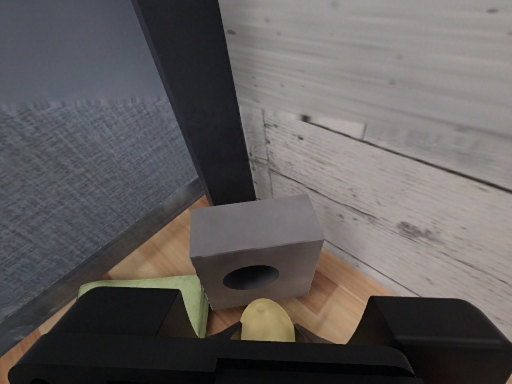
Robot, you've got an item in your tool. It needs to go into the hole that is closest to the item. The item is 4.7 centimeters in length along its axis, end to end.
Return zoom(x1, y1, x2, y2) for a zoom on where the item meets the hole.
zoom(200, 250, 320, 370)
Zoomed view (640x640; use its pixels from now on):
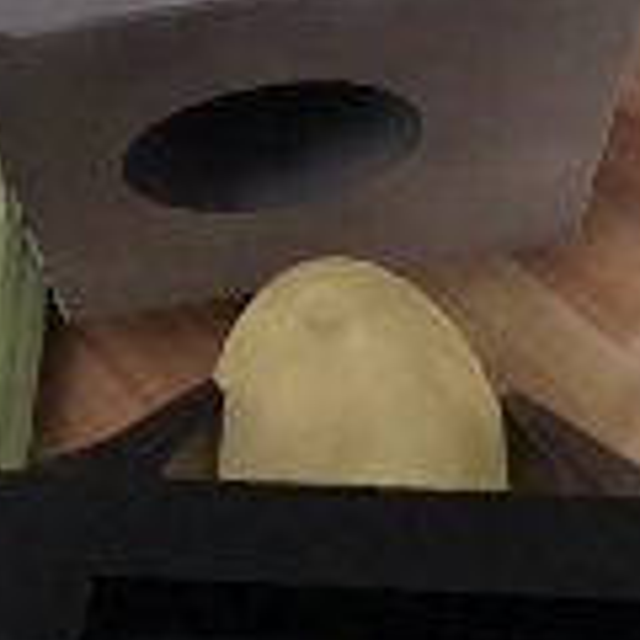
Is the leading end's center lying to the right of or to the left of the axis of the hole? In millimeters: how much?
2.7 mm right
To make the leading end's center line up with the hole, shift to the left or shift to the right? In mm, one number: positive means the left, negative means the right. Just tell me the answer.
2.7
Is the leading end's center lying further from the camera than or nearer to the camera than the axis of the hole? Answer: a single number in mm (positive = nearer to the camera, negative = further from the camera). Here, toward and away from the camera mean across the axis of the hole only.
-5.0
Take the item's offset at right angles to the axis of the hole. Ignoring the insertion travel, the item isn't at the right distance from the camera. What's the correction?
Bring it closer to the camera.
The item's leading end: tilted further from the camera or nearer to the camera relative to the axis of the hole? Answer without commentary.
Nearer
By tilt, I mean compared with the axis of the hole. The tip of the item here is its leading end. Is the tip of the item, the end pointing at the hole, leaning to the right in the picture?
No
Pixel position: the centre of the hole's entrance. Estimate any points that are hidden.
[274, 152]
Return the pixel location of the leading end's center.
[313, 262]
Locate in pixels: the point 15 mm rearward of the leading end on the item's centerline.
[343, 405]
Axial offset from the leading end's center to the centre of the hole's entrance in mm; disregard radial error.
11.5 mm
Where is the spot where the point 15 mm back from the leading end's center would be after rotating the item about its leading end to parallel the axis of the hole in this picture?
[335, 402]
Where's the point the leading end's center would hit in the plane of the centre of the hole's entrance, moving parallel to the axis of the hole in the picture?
[299, 166]
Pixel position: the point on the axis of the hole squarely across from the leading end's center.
[287, 249]
